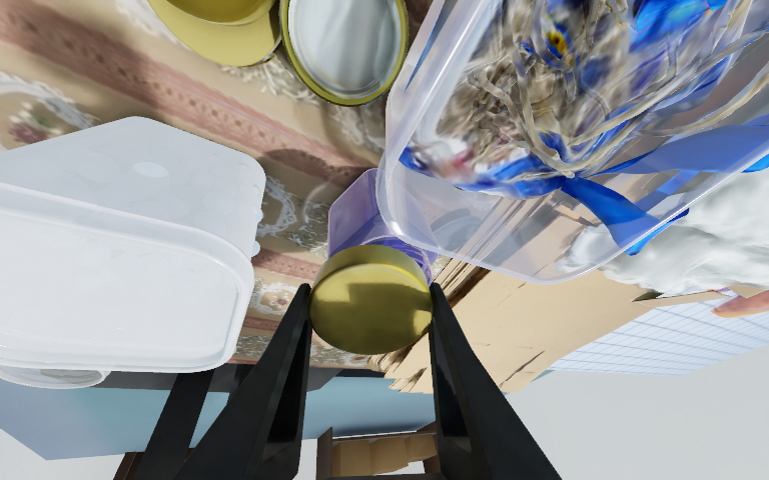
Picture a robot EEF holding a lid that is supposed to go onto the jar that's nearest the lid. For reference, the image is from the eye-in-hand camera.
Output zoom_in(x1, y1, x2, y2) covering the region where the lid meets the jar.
zoom_in(230, 170, 470, 410)
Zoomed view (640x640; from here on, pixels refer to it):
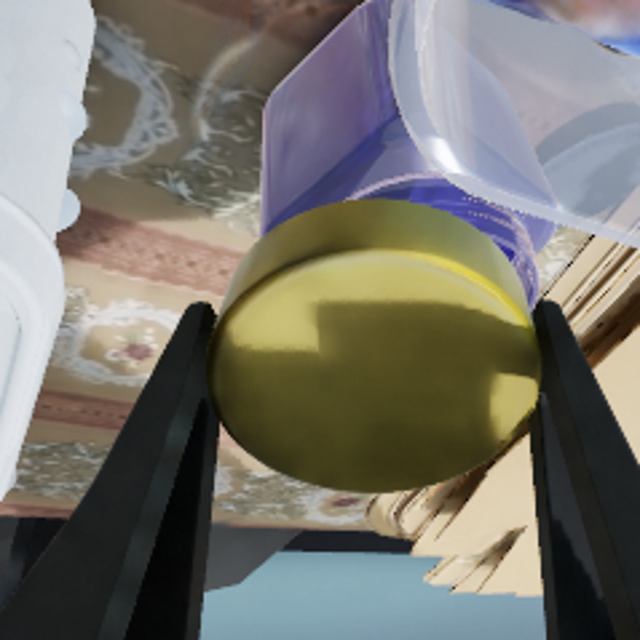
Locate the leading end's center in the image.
(376, 327)
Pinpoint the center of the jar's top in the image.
(430, 308)
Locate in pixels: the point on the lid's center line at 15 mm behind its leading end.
(375, 386)
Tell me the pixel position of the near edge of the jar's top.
(419, 231)
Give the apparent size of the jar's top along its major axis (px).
228 px
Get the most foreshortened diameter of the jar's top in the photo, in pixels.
137 px
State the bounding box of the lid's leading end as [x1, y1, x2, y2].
[223, 197, 526, 430]
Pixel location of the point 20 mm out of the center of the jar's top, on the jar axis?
(446, 386)
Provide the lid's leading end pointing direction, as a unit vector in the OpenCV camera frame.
[-0.03, -0.49, 0.87]
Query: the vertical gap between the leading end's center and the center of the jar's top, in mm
16 mm
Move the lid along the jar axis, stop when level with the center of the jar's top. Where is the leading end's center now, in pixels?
(367, 262)
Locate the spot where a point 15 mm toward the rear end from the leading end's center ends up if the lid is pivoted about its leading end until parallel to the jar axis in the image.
(386, 398)
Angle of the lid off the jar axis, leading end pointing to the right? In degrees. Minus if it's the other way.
5
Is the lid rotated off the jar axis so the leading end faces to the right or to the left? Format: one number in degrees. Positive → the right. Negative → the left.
5
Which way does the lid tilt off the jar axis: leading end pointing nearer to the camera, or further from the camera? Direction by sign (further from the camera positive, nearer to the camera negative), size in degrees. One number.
14
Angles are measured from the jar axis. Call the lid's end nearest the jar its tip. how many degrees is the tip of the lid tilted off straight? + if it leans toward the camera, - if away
-14°
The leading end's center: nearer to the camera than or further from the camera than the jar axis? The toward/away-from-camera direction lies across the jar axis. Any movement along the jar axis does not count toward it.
nearer
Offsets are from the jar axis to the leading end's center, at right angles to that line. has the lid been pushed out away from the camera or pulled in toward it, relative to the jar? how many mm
pulled in toward the camera, 20 mm
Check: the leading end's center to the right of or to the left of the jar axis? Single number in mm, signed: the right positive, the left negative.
-12
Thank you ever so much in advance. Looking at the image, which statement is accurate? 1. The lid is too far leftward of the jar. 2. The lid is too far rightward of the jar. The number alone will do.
1
